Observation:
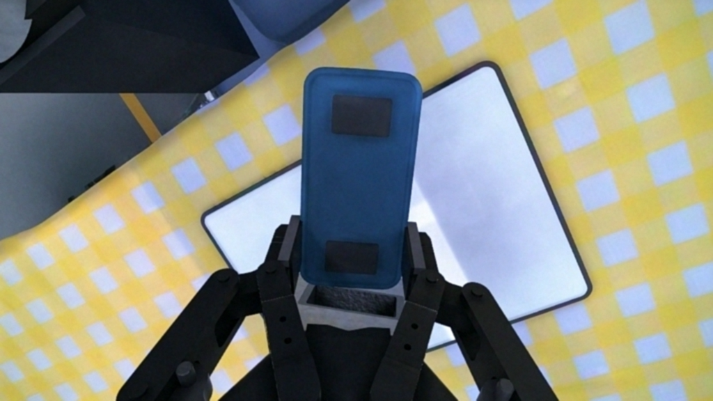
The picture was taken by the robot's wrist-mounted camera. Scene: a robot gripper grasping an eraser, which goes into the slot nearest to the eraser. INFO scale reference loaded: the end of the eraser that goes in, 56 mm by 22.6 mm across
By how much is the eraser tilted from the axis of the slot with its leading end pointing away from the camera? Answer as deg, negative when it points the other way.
-1
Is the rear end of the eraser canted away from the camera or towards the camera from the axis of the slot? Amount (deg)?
Away, 1°
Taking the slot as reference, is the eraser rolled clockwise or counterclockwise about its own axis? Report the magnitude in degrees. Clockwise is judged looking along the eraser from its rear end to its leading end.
Counterclockwise, 8°
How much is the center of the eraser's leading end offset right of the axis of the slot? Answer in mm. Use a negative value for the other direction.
-3.2
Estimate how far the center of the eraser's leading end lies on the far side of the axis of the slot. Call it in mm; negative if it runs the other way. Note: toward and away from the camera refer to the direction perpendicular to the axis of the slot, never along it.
-18.0
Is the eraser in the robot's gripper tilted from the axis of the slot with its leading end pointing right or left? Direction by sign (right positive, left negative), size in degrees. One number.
1
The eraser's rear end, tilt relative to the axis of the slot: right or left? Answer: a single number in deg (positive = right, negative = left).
-1
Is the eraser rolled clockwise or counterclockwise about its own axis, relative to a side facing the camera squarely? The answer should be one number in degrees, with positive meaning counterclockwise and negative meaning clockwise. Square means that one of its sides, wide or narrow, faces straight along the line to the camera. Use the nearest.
1
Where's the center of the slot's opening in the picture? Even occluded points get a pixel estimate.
(353, 299)
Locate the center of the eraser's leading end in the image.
(349, 279)
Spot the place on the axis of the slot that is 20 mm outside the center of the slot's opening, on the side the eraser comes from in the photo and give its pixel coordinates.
(355, 272)
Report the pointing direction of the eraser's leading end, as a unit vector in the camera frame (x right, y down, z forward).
[-0.07, 0.96, 0.28]
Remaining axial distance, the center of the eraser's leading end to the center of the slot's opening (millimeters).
25.5 mm
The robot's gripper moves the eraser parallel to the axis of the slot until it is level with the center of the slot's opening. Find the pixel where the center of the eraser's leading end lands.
(346, 316)
